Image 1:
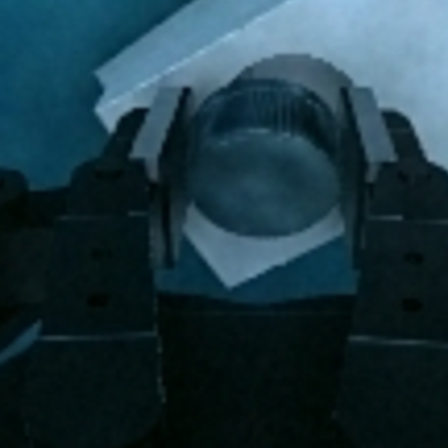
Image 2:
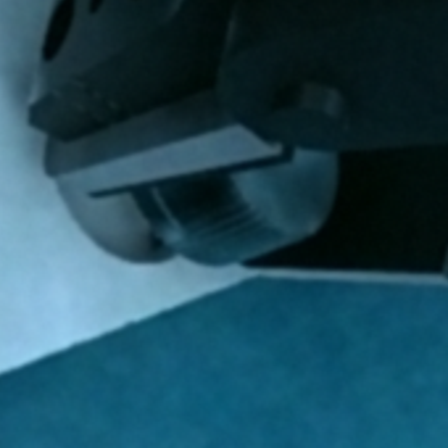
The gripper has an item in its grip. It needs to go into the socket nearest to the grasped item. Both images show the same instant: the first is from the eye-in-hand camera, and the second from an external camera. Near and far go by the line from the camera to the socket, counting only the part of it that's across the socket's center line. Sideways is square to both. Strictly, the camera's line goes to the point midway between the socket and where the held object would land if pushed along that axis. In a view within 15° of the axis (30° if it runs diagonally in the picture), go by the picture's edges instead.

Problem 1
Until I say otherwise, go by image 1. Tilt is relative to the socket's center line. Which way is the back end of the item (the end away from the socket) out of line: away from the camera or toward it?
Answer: Away from the camera

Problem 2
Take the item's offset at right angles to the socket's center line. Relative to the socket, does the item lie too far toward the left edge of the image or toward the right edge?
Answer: It lies too far toward the left edge.

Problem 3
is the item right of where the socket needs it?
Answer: no

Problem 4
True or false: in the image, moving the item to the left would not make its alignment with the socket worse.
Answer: False
